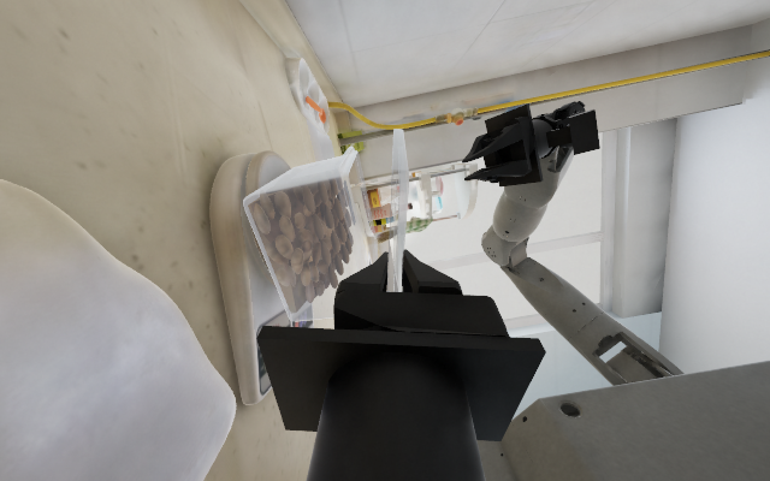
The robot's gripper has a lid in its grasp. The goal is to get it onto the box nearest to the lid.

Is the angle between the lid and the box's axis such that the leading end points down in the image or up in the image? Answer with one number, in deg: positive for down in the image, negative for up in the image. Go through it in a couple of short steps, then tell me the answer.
Leading end at (390, 213)
10 mm back along its center line: (400, 213)
If it were straight, that would be at (400, 211)
The difference has a component of 2.4 px down in the image
At about 1.07 px/mm, that's 2.4 / 1.07 = 2.2 mm
Its tail end leans asin(2.2 / 10) = 13° that way, so its leading end points up in the image
Final answer: -13

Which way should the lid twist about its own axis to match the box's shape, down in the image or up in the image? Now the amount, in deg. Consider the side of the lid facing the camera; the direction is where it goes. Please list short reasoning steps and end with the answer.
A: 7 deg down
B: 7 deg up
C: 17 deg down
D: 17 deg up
Across its leading end, its midline runs from (388, 267) to (393, 143)
Matched to the box, that would run from (387, 271) to (393, 142)
So it's rolled about 7° down in the image
Final answer: B

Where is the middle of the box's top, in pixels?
(366, 219)

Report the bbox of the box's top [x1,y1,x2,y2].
[346, 149, 380, 320]

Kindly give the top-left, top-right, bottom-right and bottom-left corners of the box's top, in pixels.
(357, 149), (376, 241), (380, 320), (346, 173)

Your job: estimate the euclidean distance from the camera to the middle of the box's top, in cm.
27.6 cm

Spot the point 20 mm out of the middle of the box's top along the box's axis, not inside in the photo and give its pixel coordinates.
(386, 216)

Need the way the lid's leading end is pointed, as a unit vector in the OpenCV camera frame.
[-1.00, -0.04, 0.02]

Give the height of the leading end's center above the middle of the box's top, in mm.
23.9 mm

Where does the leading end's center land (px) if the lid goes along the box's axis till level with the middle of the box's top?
(365, 218)
